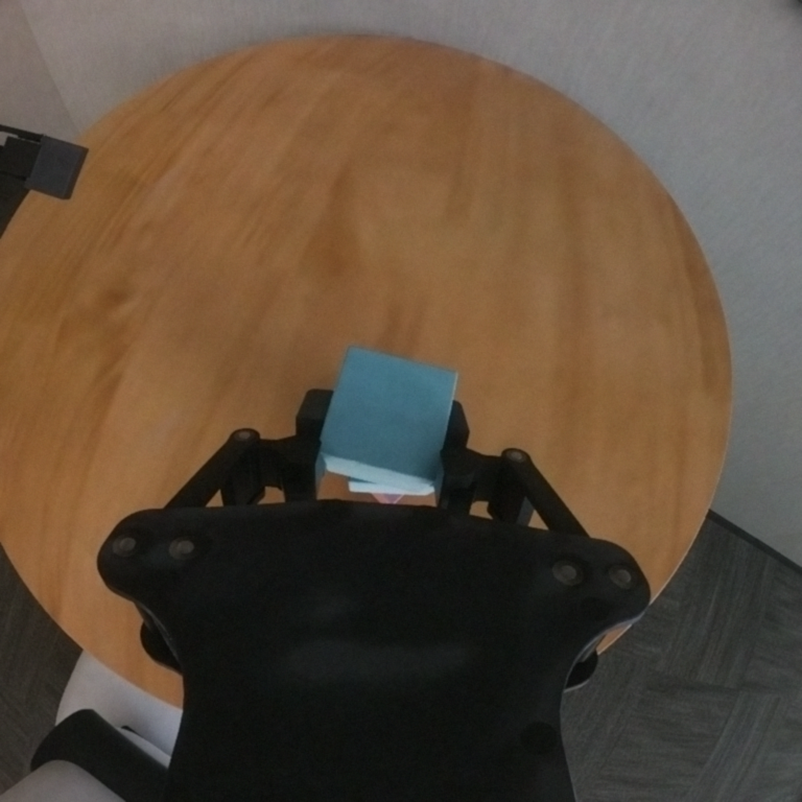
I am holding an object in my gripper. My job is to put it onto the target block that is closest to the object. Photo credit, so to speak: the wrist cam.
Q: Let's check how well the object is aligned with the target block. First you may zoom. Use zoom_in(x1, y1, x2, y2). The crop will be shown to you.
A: zoom_in(250, 320, 480, 550)
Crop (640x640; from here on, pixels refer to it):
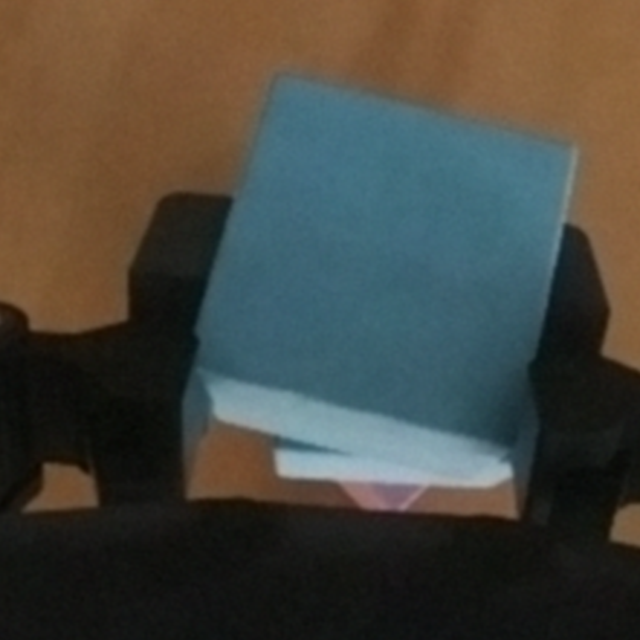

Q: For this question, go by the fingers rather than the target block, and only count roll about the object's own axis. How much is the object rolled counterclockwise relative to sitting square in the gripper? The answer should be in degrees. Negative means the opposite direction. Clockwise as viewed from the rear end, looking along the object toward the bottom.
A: -10

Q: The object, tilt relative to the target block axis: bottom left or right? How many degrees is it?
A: right, 2°

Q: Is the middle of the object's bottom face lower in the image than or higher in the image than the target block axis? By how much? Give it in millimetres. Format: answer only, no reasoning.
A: higher, 0.1 mm

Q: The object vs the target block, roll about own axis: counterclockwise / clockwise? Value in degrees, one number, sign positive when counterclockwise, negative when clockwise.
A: -11

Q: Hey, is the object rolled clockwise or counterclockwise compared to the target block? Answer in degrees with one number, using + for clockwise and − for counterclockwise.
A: 11

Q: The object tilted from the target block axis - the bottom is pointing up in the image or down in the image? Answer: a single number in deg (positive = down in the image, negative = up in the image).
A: 0
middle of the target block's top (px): (410,332)
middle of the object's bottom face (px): (375,327)
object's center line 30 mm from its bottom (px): (389,251)
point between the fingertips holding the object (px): (364,303)
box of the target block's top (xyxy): [272, 200, 538, 466]
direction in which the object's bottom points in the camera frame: [-0.08, 0.31, 0.95]

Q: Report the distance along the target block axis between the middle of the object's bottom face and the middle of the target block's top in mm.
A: Unclear when looking along the axis: about 0 to 7 mm. A side view would settle it.
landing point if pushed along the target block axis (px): (374,330)
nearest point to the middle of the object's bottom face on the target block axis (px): (412,328)
